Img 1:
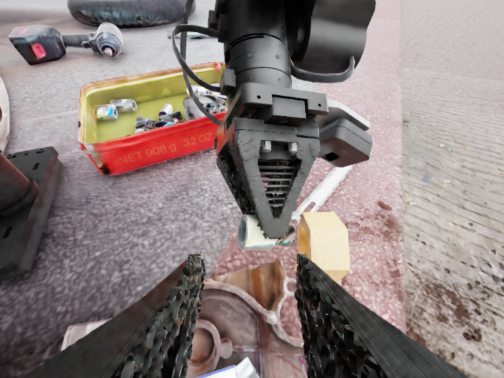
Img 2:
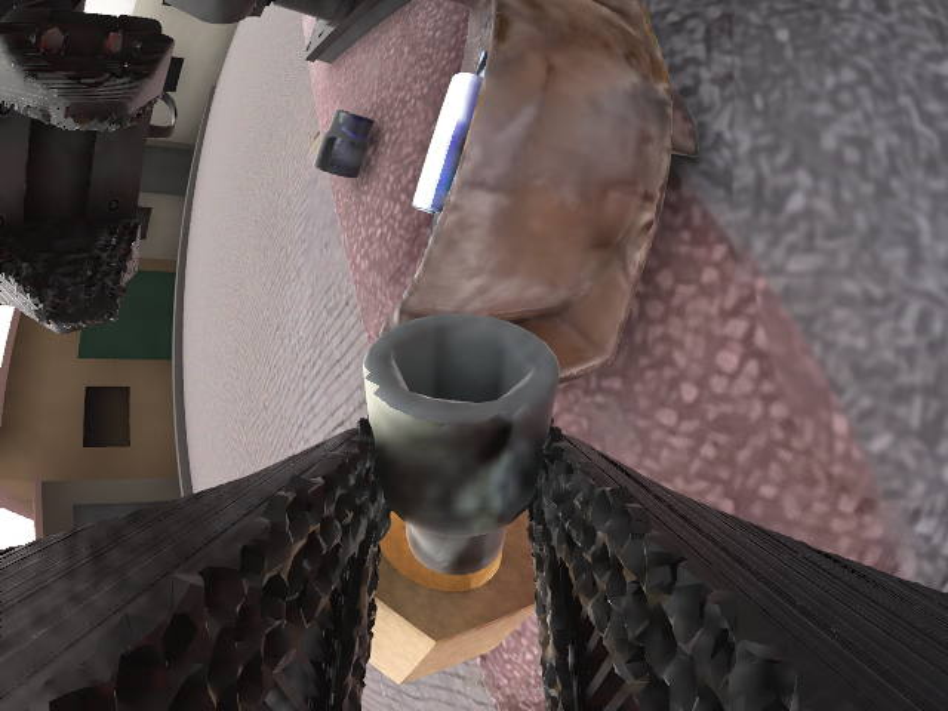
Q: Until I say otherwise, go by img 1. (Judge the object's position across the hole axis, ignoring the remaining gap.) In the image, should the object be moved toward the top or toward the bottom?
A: Bottom
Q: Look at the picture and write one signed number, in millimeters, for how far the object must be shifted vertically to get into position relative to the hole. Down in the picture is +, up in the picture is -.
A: +9 mm
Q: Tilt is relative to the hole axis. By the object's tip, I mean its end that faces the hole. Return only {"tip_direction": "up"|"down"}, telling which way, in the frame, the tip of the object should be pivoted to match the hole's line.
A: {"tip_direction": "up"}
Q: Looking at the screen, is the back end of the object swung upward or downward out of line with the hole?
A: upward
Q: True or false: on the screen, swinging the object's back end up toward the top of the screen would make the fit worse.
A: True
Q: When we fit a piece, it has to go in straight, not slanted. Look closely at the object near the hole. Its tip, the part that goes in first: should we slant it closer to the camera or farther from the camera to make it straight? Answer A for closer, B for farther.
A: A
